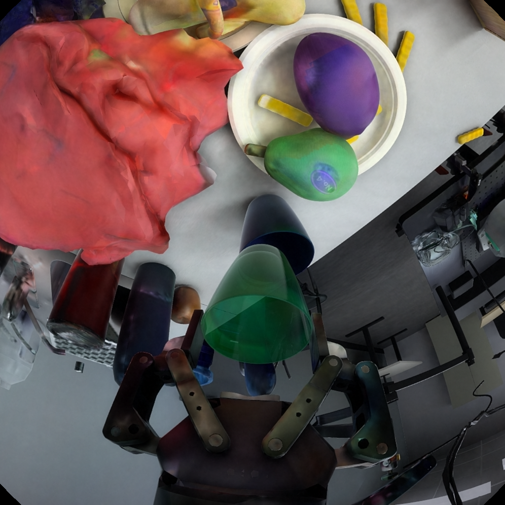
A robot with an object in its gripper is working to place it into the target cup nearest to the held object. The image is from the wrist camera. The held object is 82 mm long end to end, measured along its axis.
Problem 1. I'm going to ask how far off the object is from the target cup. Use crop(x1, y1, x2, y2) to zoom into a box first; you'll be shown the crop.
crop(160, 160, 370, 370)
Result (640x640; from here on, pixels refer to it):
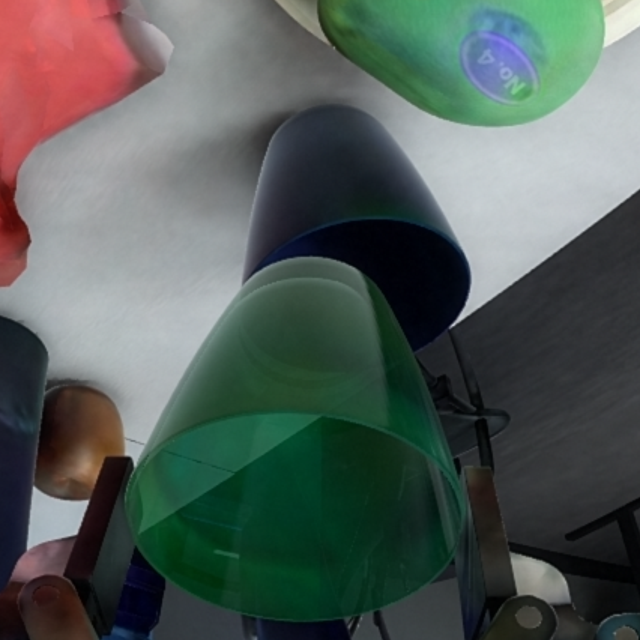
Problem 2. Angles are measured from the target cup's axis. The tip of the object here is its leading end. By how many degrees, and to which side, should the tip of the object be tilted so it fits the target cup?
4.9° to the left
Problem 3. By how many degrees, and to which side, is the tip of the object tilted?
4.9° to the right
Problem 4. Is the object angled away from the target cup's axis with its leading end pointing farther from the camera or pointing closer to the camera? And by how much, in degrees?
16.6 degrees farther
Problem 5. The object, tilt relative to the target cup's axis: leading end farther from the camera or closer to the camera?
Farther
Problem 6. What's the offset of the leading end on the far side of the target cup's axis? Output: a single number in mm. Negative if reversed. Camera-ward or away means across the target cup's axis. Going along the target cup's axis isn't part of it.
-7
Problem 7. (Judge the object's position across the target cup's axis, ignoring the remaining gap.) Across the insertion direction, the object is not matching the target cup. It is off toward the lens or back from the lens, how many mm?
Toward the lens, 7 mm.
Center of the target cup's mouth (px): (357, 302)
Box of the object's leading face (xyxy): [230, 255, 391, 386]
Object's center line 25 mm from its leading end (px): (308, 376)
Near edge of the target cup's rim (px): (347, 220)
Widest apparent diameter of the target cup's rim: 225 px
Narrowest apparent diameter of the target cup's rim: 145 px
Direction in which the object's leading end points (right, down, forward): [0.06, -0.54, 0.84]
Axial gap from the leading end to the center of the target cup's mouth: 12 mm
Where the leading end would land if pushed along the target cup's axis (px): (306, 295)
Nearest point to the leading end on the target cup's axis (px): (363, 330)
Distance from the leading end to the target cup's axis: 18 mm
